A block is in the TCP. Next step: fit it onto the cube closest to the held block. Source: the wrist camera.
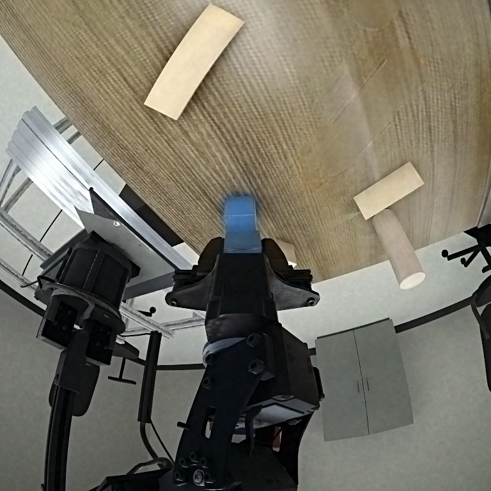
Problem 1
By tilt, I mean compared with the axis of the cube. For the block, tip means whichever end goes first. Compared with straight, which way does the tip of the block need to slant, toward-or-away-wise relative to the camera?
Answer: Toward the camera
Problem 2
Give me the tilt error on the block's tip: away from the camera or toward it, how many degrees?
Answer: Away from the camera, 18°
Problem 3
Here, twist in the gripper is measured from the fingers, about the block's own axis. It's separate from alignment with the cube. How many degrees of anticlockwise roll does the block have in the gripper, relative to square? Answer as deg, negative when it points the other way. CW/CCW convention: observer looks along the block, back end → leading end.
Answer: 3
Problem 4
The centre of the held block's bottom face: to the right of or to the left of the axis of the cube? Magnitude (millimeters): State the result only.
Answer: 3 mm right
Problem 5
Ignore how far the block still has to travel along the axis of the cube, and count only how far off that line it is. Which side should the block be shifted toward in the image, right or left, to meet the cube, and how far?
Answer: Left, 3 mm
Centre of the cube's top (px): (240, 227)
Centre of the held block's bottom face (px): (243, 245)
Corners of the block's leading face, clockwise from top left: (225, 231), (259, 229), (260, 258), (227, 259)
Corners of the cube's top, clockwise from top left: (222, 216), (255, 214), (257, 237), (227, 239)
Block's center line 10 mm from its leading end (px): (243, 251)
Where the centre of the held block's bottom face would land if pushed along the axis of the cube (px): (243, 227)
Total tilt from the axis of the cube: 18 deg
